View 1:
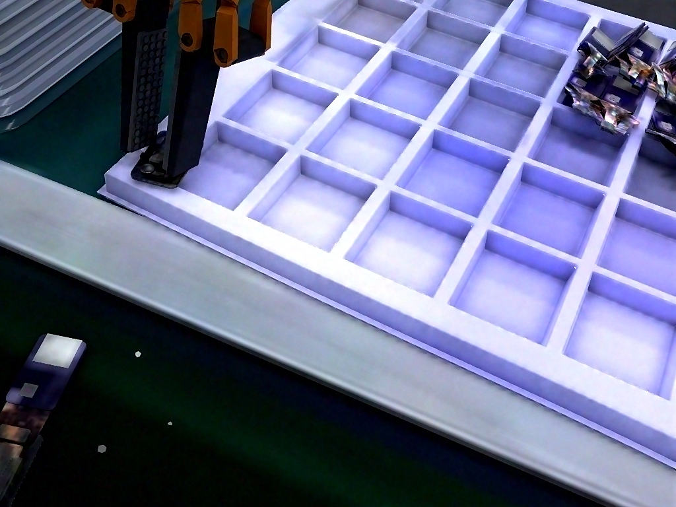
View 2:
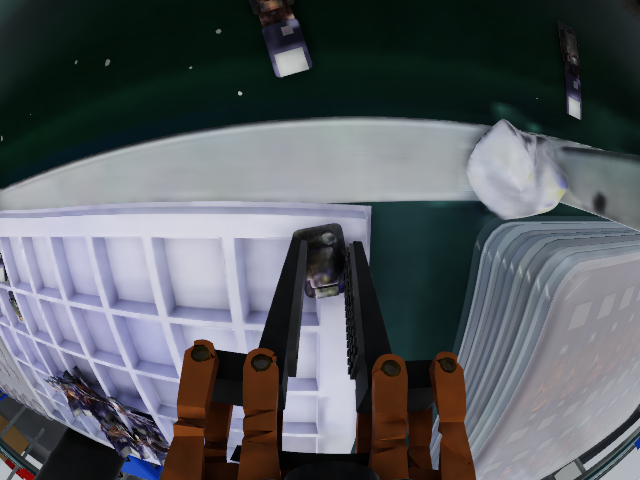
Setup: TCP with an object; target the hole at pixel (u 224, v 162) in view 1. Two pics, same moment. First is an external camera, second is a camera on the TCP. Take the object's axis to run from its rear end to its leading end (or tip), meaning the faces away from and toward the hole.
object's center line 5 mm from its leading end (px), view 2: (323, 265)
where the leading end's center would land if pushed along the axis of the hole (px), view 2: (322, 260)
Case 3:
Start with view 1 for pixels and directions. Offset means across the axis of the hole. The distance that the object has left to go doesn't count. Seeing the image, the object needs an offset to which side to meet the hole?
The right
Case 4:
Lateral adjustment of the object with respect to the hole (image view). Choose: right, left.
Right
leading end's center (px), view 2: (323, 261)
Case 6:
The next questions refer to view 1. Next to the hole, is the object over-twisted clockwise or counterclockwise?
counterclockwise
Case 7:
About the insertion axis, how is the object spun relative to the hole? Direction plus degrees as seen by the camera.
CCW 12°
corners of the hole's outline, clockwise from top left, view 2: (233, 237), (321, 238), (320, 325), (243, 323)
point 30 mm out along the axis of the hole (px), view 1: (221, 117)
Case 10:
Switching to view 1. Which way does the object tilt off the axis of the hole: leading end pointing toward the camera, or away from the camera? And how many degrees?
away, 1 degree
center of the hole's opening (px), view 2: (278, 284)
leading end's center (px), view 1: (168, 159)
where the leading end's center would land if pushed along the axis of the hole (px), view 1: (168, 162)
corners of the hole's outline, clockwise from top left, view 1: (155, 176), (216, 120), (289, 149), (233, 210)
